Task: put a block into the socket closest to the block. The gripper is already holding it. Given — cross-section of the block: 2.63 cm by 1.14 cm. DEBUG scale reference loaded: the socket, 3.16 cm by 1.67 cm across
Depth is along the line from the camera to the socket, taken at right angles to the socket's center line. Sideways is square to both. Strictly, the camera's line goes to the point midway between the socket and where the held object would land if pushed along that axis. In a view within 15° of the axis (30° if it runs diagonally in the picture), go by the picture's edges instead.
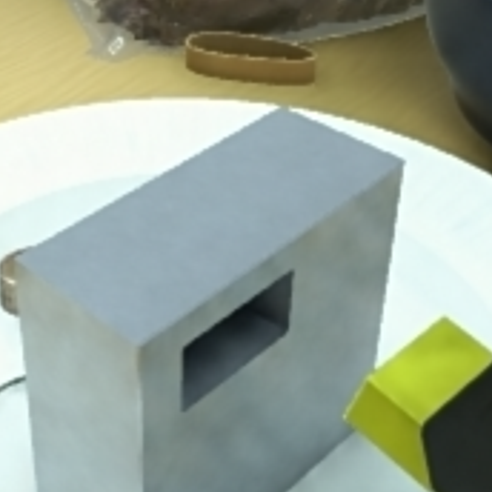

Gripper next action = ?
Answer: Tilt the block's back end 9° up in the image and 11° closer to the camera, pivoting on its leading end. Roll it 7° counterclockwise, as seen from its back end. Move the block 11.0 mm down in the image. Then slide it straight in.
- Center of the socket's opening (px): (238, 339)
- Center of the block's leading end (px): (394, 363)
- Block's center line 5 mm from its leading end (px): (417, 383)
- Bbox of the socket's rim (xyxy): [181, 267, 293, 414]
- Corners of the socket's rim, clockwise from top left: (181, 347), (293, 267), (288, 332), (181, 414)
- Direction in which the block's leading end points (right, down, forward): [-0.67, -0.56, 0.49]
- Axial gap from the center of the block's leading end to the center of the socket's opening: 27.4 mm
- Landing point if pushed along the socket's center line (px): (271, 291)
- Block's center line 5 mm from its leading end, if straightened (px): (419, 378)
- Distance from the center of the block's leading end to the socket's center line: 11.1 mm
